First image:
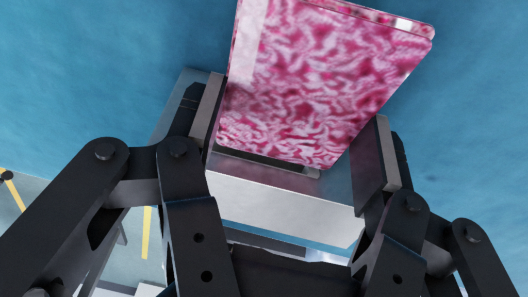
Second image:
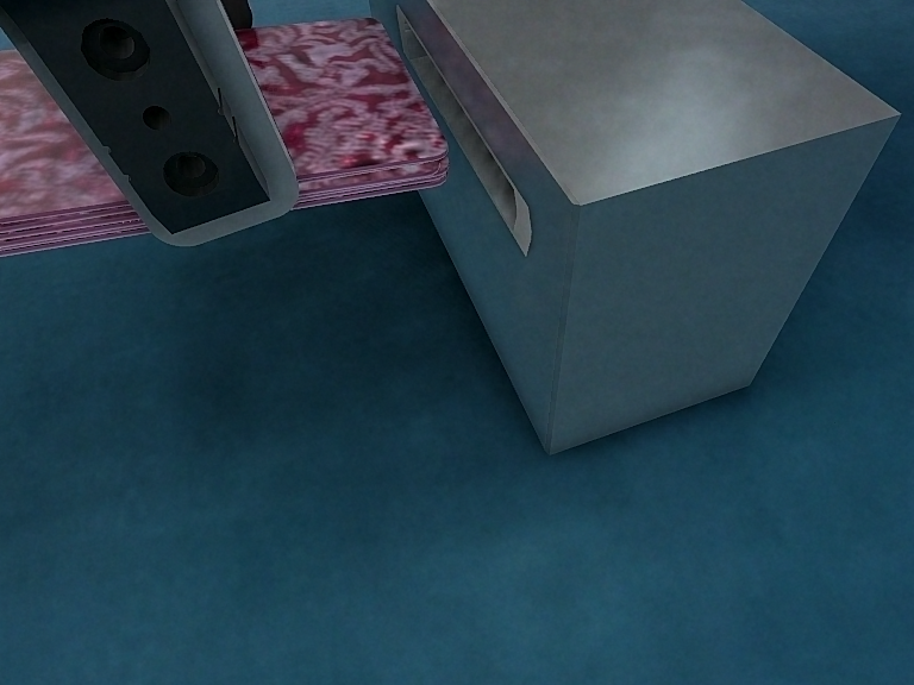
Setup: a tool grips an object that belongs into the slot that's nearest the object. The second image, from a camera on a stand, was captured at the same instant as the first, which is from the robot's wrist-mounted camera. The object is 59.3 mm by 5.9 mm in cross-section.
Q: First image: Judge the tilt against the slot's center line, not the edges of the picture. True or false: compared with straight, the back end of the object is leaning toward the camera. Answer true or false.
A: true
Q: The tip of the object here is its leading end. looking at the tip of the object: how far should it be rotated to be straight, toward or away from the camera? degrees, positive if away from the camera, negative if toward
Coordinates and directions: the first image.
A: -6°
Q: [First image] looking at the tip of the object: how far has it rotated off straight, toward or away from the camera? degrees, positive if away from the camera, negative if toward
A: +6°
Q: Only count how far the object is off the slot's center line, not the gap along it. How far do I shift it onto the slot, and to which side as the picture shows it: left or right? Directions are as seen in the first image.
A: 11 mm to the left
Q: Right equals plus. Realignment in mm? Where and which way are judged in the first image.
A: -11 mm
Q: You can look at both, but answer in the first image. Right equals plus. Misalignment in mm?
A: 11 mm
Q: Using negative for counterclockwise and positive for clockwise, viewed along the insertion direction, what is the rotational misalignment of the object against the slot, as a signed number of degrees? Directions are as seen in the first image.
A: -2°
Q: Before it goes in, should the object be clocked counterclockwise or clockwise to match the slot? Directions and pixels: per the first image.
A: clockwise
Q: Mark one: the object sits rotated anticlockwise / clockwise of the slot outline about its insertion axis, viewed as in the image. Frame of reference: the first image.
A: anticlockwise
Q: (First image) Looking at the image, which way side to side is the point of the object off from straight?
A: Left
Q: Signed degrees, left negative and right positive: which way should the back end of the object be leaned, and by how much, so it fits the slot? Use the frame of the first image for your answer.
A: -2°
